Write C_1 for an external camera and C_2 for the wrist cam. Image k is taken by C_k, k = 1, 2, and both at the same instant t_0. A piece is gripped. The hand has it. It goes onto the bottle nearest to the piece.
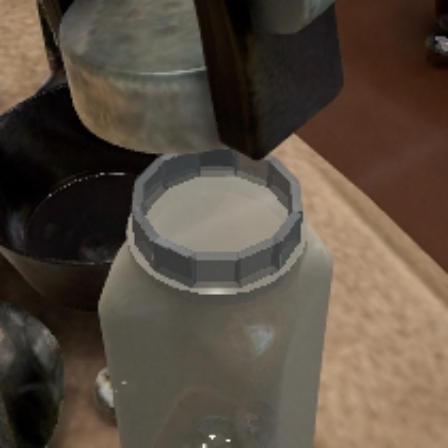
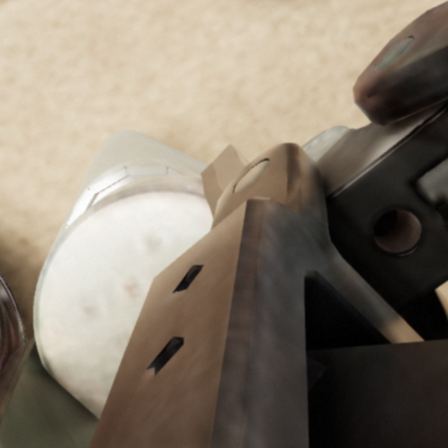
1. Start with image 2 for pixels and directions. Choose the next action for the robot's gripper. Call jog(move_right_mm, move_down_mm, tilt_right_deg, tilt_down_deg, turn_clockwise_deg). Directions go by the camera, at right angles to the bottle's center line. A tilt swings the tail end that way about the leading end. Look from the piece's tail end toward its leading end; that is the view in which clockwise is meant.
jog(-6.2, -4.3, 2, -5, 0)
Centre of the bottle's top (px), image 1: (216, 196)
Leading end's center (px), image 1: (189, 85)
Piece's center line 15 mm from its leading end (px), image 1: (178, 11)
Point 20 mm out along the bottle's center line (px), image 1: (215, 120)
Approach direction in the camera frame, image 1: [0.04, 0.76, 0.65]
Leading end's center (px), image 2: (171, 291)
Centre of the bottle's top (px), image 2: (146, 246)
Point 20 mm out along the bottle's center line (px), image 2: (140, 257)
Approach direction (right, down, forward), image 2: [-0.08, 0.01, 1.00]
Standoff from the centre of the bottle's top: 32.7 mm
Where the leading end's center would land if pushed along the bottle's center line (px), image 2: (174, 265)
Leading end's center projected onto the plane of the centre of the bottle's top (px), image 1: (194, 217)
